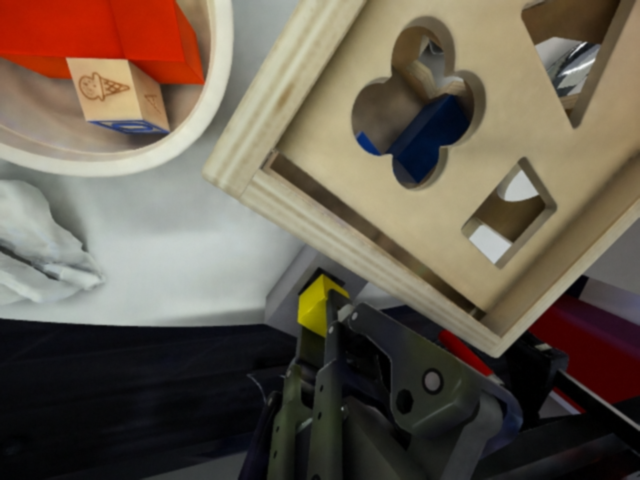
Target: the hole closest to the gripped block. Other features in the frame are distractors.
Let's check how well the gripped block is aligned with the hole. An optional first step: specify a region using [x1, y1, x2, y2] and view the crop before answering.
[250, 220, 350, 320]
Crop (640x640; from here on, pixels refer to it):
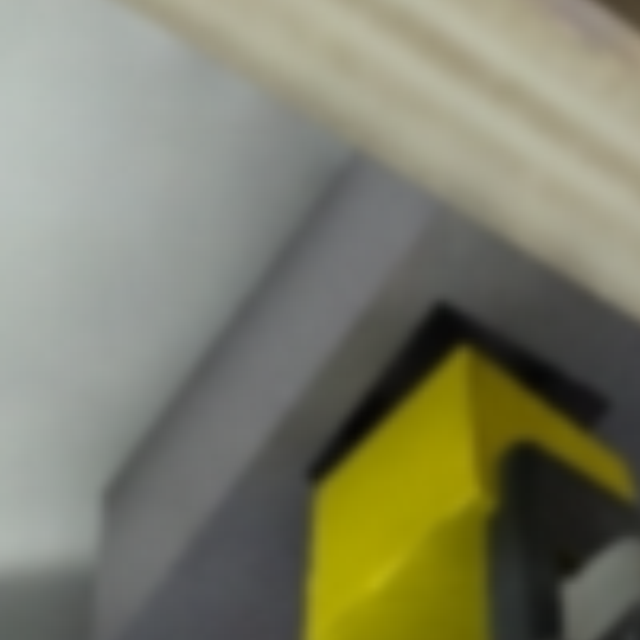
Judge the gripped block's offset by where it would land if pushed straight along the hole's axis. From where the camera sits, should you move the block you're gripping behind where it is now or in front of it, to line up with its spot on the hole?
In front
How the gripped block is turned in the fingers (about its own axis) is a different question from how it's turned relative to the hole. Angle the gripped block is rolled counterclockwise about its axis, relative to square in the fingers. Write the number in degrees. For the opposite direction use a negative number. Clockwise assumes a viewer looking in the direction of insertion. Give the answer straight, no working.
-5.0
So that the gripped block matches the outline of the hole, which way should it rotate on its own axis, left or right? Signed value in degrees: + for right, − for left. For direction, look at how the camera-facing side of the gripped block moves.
-4.4
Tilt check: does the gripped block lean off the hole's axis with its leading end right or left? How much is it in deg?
right, 10.0 degrees
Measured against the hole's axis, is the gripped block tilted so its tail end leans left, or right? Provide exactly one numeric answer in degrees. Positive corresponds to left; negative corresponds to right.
10.0
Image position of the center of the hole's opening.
x=461, y=439
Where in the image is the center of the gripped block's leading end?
x=472, y=475
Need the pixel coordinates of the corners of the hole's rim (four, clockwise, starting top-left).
x=439, y=298, x=614, y=402, x=481, y=569, x=302, y=477
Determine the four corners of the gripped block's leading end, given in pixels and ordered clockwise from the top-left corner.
x=315, y=486, x=464, y=340, x=628, y=464, x=479, y=598
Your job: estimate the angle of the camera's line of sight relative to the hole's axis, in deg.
34.8 degrees
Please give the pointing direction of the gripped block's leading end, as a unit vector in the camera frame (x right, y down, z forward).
[-0.04, -0.38, 0.92]
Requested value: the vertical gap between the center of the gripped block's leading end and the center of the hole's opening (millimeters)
5.6 mm
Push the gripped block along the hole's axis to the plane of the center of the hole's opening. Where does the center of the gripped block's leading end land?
x=463, y=452
